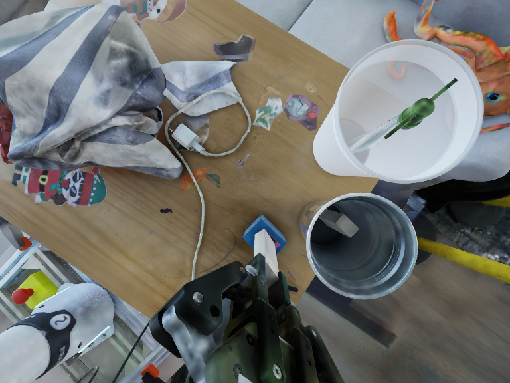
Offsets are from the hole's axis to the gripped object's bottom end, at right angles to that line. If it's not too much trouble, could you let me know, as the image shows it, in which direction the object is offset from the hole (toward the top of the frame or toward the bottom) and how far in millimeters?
Toward the top of the frame, 5 mm
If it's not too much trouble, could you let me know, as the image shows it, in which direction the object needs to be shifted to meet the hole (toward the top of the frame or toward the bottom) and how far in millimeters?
Toward the bottom of the frame, 5 mm
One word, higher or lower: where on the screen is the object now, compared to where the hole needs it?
higher
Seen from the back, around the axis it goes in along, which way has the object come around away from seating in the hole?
Clockwise
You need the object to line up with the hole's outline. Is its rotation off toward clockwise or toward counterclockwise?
It's off toward clockwise.
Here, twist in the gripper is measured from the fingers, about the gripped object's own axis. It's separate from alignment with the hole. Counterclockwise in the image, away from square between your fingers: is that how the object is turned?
No
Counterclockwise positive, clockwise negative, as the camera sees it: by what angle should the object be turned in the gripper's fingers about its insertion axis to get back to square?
12°
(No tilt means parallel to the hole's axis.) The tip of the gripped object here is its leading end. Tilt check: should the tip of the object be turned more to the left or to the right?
right
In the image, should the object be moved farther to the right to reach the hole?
Yes
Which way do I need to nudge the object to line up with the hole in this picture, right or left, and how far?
Right, 4 mm
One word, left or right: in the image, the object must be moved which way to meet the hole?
right
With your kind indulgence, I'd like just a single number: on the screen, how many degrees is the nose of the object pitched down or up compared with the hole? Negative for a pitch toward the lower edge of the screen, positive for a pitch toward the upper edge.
+12°
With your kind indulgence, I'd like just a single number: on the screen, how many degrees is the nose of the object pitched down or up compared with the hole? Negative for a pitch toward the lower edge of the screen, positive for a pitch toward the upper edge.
+12°
